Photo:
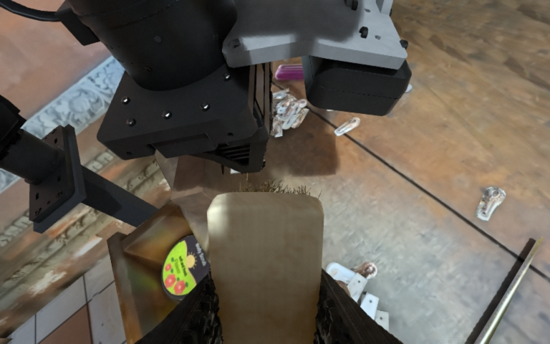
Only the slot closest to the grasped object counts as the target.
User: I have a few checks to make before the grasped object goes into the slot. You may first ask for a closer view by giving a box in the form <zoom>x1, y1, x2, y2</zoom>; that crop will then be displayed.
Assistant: <zoom>180, 120, 280, 220</zoom>
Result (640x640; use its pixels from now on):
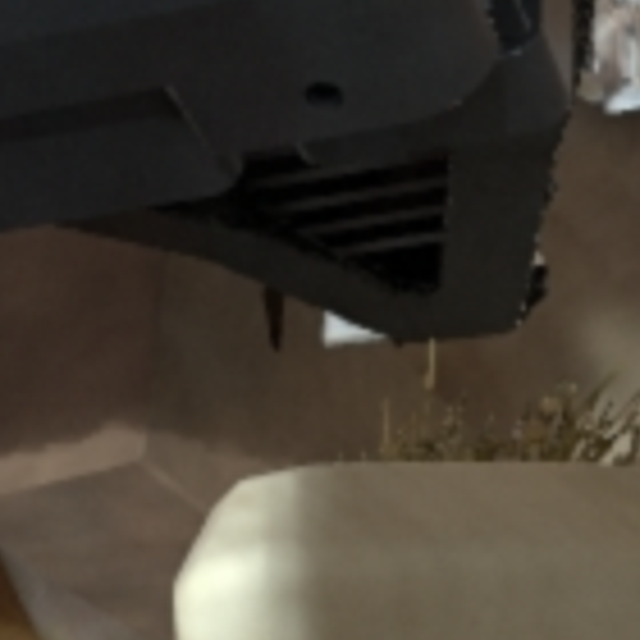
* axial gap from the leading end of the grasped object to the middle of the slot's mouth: 10 mm
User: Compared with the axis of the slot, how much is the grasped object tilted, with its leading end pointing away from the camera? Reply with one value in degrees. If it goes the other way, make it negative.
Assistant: -5
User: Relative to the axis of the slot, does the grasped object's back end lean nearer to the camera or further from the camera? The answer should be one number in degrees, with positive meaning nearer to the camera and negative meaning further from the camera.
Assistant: -5
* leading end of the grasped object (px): (325, 315)
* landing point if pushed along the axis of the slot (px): (251, 334)
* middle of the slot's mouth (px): (273, 297)
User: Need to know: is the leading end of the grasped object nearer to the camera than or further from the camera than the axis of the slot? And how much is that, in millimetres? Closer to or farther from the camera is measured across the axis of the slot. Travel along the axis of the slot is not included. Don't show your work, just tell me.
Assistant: 8 mm nearer
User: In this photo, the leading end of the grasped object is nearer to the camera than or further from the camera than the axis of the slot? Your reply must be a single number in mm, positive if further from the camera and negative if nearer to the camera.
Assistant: -8
